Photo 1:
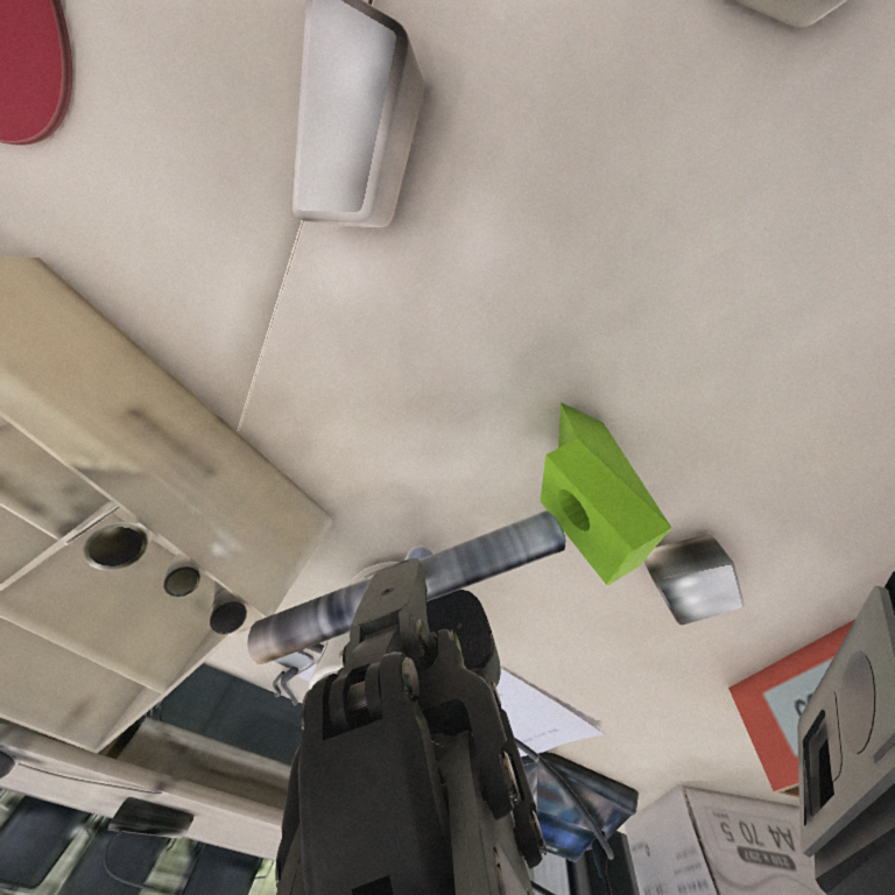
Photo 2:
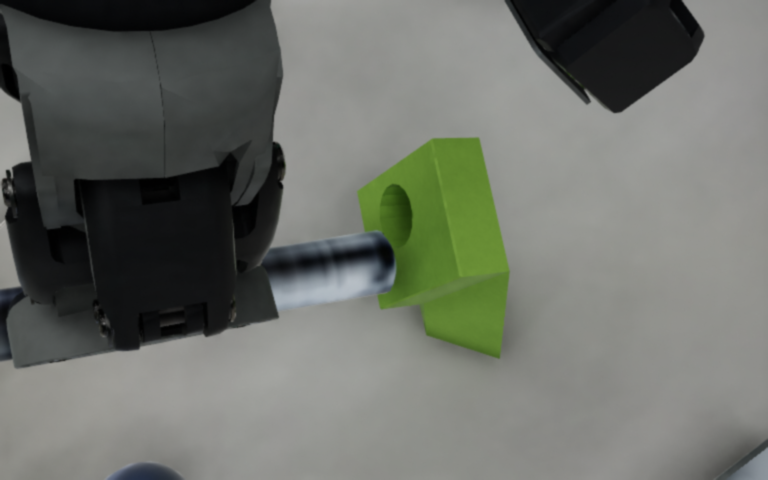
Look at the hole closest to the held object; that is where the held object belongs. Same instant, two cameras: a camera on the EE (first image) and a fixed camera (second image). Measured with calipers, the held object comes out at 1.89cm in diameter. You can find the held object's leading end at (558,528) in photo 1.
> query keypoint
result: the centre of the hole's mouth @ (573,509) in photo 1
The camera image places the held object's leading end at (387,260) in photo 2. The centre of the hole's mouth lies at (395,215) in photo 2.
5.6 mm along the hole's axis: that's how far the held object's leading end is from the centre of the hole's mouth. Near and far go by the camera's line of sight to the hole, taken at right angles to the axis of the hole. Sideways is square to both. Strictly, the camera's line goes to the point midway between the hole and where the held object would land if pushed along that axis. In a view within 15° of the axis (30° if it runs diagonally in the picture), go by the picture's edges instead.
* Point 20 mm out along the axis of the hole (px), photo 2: (337,220)
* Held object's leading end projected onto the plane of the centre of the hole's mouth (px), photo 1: (568,522)
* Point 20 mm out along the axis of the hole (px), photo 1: (533,531)
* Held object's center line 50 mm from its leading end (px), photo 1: (455,567)
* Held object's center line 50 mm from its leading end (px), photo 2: (223,288)
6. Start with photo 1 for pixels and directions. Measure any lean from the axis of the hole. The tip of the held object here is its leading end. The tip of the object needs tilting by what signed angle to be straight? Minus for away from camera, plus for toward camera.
-4°
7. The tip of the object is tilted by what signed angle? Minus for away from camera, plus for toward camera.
+4°
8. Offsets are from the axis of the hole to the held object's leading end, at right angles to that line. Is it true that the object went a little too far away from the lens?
Yes
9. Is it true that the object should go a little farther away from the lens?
No
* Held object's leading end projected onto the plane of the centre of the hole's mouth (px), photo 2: (403,258)
